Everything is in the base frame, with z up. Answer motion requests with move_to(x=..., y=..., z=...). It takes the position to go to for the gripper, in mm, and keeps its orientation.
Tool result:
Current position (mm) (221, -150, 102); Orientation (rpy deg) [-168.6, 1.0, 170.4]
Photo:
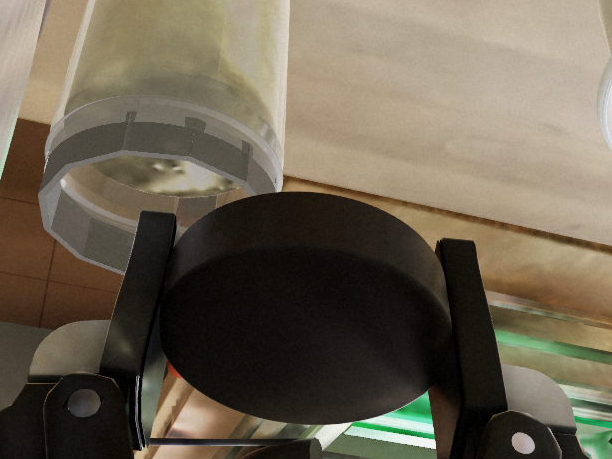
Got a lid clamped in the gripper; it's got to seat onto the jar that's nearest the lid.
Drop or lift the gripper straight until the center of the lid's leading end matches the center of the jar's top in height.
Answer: move_to(x=221, y=-150, z=91)

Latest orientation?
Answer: [-168.6, 1.0, 170.4]

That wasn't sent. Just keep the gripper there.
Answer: move_to(x=221, y=-150, z=102)
